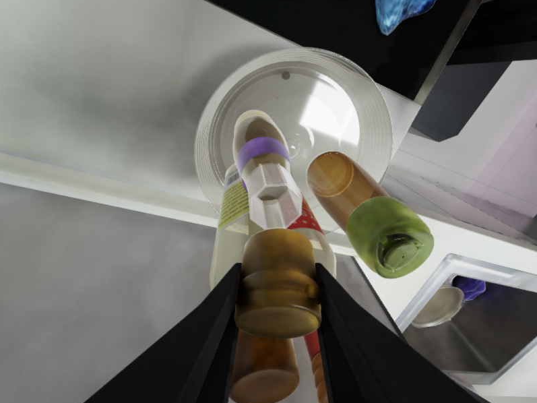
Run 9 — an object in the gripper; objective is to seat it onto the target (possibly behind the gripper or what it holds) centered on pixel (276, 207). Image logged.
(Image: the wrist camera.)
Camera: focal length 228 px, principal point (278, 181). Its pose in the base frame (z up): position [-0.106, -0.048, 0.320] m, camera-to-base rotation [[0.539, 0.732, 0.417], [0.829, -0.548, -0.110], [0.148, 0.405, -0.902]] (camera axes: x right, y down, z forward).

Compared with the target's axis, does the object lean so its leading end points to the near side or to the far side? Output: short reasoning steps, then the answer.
If it were straight, the object would be seen about 42° from end-on
It's seen about 55° from end-on
Its tail end leans 55 - 42 = 13° to the far side, so its leading end points to the near side
Final answer: Near side

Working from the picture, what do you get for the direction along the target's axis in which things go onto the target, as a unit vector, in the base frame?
[0.00, 0.00, -1.00]

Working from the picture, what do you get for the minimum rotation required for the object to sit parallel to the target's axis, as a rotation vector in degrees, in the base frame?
[-15, -7, 0]

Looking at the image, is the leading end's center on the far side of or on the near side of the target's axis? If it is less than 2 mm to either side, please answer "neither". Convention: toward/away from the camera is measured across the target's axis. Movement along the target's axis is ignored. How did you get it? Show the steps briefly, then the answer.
Leading end at (278, 250), target at (276, 207)
Gap along the axis ≈ 10.2 mm
Pushed straight on, it lands at (275, 237)
Its miss has a component of 28.3 px to the far side
Scale that way ≈ 1.6 px/mm
Offset = 28.3 / 1.6 = 17.7 mm
Final answer: Far side

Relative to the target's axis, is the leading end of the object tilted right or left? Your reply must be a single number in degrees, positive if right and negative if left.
12

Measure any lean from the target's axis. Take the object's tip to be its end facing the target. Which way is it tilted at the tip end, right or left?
right

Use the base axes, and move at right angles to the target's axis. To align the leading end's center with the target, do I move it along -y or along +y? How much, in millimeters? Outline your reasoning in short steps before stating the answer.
Move right ≈ 3.7 mm, along [0.37, 0.93, 0.00]
Move to the far side ≈ -17.7 mm, along [0.93, -0.37, 0.00]
y: 3.7 × 0.93 + -17.7 × -0.37 = 10.0 mm
Final answer: 10.0 mm +y
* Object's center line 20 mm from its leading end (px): (278, 290)
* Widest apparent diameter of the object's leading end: 69 px
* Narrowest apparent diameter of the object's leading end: 42 px
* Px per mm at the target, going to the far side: 1.7
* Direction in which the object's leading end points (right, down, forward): [0.01, -0.61, 0.79]
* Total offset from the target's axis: 18.1 mm
